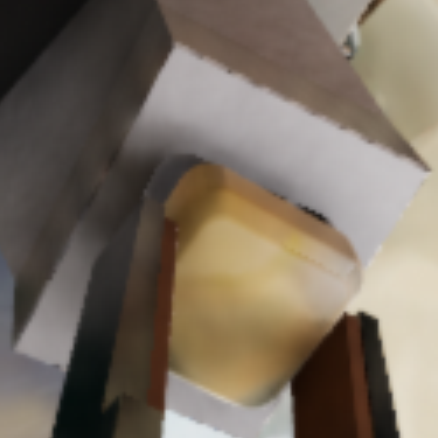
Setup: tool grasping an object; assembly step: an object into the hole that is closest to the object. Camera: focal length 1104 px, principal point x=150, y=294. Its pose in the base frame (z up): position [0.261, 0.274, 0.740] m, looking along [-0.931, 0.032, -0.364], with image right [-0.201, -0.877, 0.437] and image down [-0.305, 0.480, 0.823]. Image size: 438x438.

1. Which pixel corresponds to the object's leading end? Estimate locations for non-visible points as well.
x=227, y=275
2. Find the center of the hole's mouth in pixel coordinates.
x=211, y=272
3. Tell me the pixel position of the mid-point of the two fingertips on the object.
x=237, y=295
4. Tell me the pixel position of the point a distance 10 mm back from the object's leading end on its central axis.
x=234, y=305
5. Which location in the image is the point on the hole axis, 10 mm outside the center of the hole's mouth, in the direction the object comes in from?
x=219, y=298
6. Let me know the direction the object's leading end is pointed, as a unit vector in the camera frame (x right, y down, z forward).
[-0.06, -0.50, 0.87]
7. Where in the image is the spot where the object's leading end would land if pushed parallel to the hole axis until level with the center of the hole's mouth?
x=224, y=267
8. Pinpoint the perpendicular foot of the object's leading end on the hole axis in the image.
x=214, y=281
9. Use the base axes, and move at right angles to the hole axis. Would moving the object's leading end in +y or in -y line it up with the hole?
+y
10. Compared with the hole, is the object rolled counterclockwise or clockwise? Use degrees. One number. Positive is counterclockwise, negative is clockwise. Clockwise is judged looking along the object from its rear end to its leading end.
-4
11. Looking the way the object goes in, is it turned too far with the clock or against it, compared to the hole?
With it
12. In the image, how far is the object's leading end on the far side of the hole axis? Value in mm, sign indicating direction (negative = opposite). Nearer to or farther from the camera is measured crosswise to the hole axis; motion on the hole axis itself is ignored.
-0.2
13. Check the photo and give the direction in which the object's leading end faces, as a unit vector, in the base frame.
[-0.64, -0.16, -0.75]
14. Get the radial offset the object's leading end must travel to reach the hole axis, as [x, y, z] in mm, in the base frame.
[0.0, 2.4, -0.4]
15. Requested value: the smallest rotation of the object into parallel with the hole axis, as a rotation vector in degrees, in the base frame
[2, 2, -2]
